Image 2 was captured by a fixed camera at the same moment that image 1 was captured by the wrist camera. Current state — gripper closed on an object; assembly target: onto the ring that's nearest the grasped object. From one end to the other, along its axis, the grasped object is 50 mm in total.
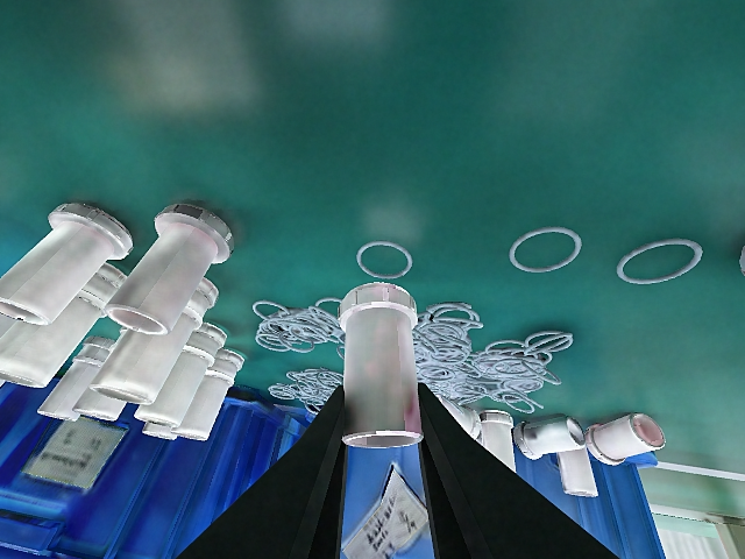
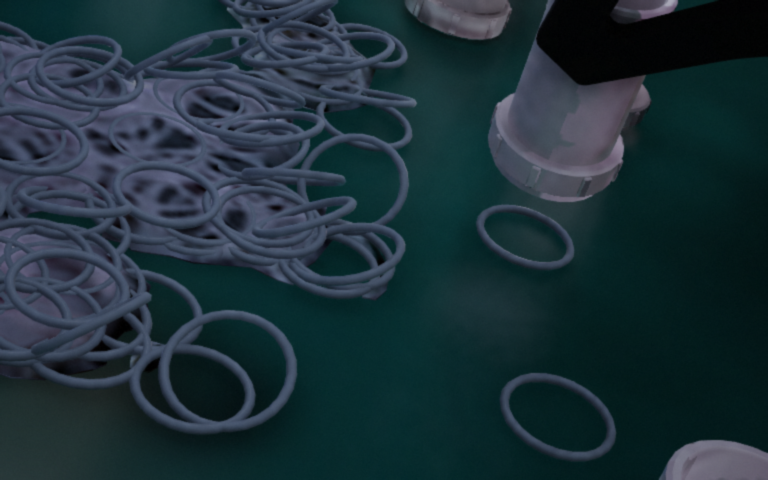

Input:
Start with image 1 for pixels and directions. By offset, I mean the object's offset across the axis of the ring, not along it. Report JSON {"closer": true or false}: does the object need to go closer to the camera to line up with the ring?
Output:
{"closer": true}

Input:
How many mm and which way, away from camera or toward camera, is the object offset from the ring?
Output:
1.7 mm away from the camera.

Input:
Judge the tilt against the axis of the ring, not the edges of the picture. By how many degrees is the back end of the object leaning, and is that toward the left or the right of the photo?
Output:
9°, toward the right.

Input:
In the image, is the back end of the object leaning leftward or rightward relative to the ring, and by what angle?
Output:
Rightward, 9°
